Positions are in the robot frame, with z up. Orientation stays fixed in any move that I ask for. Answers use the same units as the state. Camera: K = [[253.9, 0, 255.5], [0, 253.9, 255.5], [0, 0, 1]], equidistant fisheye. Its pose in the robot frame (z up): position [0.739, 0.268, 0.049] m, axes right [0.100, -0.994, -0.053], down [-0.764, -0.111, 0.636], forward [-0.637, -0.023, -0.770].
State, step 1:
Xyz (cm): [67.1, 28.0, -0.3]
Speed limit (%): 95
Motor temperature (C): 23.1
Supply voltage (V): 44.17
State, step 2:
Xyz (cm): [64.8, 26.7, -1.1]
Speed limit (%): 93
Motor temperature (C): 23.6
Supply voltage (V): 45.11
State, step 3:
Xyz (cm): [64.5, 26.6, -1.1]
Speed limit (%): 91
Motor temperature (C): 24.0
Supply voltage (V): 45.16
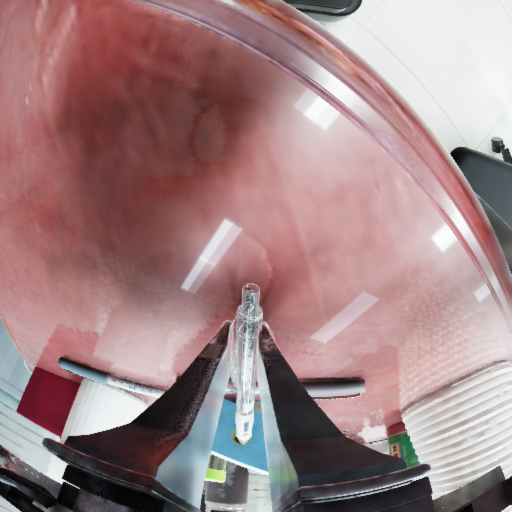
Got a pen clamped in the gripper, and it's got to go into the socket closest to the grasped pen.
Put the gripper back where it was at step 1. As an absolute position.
[67.1, 28.0, -0.3]
